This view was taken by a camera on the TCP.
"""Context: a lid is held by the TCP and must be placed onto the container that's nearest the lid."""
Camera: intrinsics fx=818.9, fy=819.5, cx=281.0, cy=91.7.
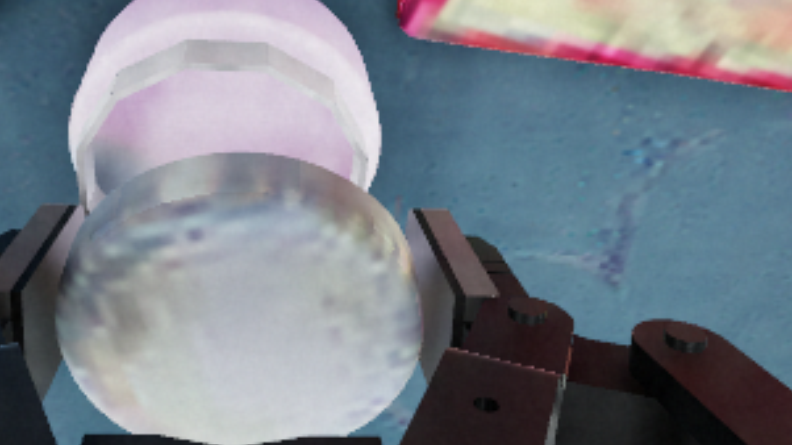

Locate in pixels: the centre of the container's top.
(221, 186)
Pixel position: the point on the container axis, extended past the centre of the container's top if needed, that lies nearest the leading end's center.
(217, 258)
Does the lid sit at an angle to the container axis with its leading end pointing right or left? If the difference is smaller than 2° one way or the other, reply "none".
none
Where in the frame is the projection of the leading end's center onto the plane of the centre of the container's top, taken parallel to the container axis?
(244, 222)
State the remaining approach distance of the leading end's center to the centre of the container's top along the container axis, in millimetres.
19 mm
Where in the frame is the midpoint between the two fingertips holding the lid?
(245, 258)
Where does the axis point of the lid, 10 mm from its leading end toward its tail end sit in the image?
(240, 340)
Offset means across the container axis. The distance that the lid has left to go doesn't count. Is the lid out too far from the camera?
Yes
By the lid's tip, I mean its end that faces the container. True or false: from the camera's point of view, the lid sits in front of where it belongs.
False
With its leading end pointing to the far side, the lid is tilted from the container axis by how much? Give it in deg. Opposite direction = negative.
3
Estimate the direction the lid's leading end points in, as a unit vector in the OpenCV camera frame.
[-0.02, -0.50, 0.87]
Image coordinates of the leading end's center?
(242, 296)
